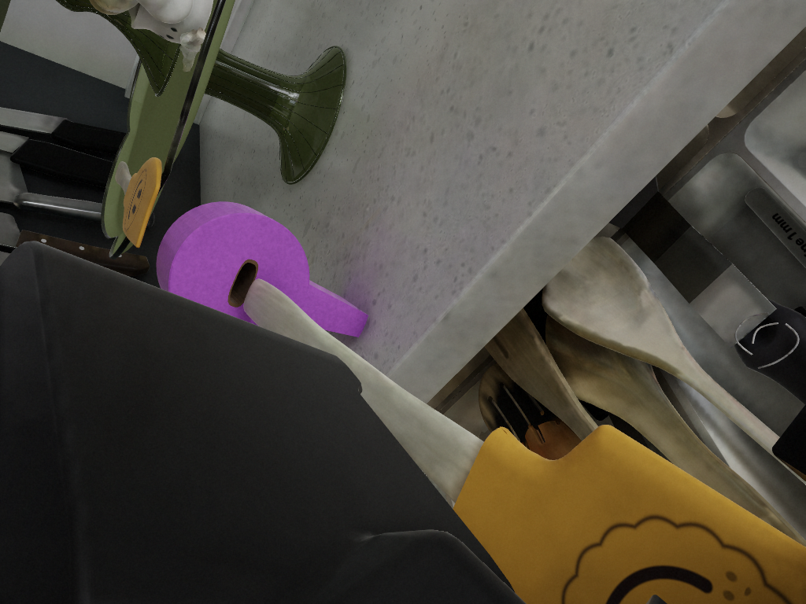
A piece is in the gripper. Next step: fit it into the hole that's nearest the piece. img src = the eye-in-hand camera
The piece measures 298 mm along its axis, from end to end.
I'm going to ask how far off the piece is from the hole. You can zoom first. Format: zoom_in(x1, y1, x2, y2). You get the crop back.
zoom_in(190, 260, 290, 360)
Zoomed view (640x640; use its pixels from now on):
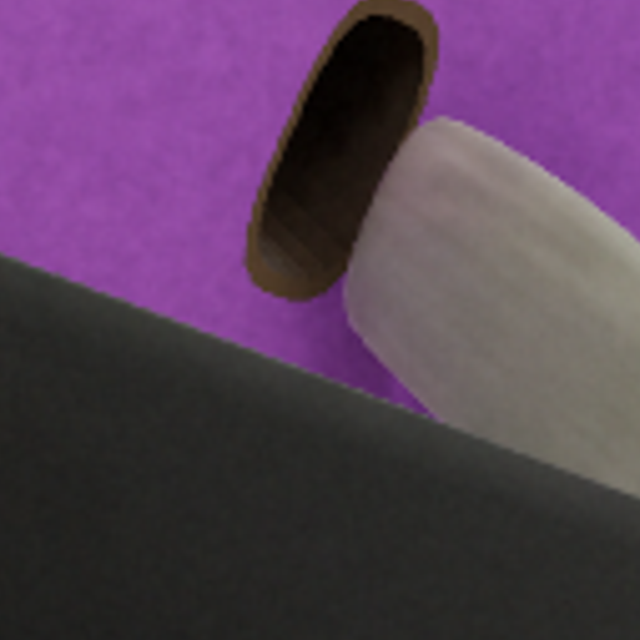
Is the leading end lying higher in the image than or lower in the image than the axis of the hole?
lower
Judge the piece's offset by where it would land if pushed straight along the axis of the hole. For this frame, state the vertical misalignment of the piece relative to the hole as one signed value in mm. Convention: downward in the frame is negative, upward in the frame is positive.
-3 mm
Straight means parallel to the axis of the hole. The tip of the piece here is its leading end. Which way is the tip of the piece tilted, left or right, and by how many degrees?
Left, 4 degrees
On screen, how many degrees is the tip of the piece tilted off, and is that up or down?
2°, up
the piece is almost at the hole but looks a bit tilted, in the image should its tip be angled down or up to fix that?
its tip should be angled down.
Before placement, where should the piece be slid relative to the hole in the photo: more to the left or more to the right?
It should be slid more to the left.
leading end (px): (392, 210)
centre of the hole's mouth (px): (342, 147)
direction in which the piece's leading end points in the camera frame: [-0.53, -0.29, 0.80]
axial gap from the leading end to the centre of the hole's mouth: 9 mm
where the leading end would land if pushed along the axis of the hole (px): (362, 181)
